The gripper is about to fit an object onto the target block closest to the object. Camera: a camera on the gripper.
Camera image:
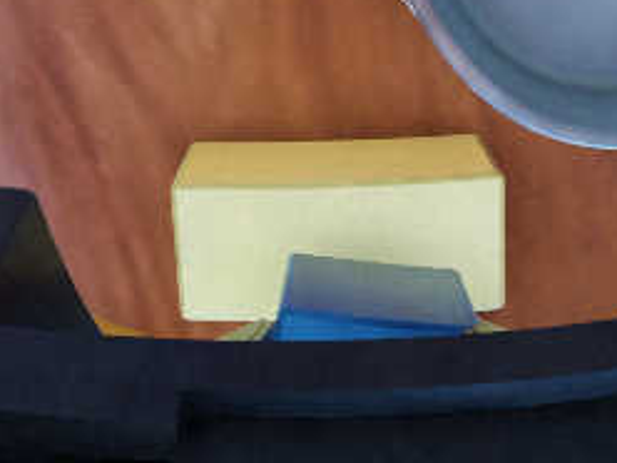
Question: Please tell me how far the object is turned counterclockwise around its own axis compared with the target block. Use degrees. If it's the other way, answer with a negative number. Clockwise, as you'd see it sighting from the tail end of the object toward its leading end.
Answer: -9

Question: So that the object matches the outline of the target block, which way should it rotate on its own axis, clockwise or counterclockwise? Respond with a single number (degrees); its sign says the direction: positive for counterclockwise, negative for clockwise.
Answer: 9

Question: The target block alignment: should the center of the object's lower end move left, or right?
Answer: left

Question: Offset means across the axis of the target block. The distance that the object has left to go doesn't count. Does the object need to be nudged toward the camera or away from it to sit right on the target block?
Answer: Toward it

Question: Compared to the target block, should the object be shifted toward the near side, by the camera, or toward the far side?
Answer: Toward the near side, 10.9 mm.

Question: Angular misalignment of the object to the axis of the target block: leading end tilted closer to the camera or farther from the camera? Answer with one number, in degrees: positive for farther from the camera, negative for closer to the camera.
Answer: 4

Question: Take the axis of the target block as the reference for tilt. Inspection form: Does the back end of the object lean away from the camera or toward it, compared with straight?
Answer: The back end leans 4° toward the camera.
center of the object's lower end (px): (364, 338)
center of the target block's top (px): (340, 253)
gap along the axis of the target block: 14.5 mm
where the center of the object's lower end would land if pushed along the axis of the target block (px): (361, 304)
